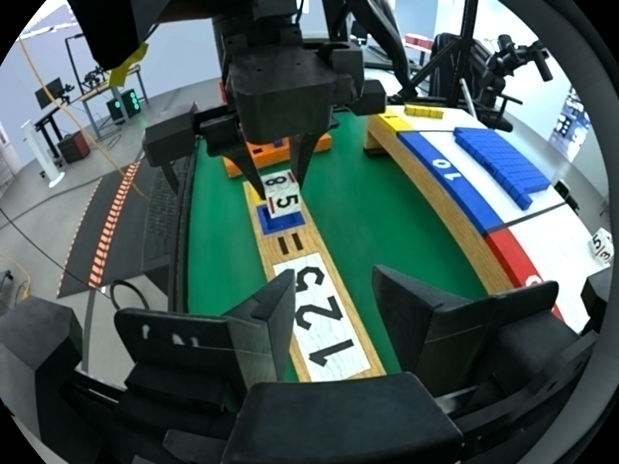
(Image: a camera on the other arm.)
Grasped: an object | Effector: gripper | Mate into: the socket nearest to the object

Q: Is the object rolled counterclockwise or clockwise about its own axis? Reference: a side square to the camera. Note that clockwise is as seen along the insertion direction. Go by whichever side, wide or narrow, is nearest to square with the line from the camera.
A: counterclockwise
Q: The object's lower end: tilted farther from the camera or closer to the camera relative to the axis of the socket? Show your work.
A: If it were straight, the object would be seen about 46° from end-on
It's seen about 52° from end-on
Its upper end leans 52 - 46 = 6° farther from the camera, so its lower end points closer to the camera
So: closer
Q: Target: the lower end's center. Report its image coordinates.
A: (283, 205)
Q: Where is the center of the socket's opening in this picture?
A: (279, 214)
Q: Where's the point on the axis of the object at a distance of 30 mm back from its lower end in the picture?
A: (278, 180)
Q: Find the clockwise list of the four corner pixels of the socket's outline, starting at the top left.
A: (261, 208), (290, 201), (298, 221), (268, 229)
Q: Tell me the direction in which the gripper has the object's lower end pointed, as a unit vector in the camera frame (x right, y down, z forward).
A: [0.07, 0.70, 0.71]
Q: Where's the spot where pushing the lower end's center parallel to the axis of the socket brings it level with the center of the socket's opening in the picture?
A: (284, 215)
